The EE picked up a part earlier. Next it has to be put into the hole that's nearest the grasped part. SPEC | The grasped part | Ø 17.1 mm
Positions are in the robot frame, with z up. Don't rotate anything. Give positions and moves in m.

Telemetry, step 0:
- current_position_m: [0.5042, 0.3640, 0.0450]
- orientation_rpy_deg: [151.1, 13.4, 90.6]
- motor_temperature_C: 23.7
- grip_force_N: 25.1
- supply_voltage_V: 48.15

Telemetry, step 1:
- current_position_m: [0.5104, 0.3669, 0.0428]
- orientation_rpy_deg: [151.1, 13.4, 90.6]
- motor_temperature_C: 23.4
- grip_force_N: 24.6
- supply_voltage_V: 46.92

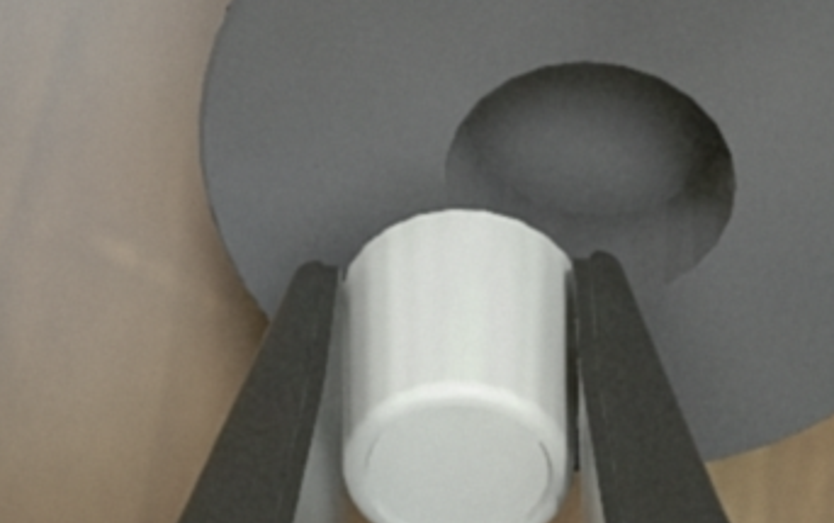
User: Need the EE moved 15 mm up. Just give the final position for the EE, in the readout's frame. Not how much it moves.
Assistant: [0.5104, 0.3669, 0.0578]
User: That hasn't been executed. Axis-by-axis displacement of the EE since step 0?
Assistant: [0.0062, 0.0029, -0.0022]
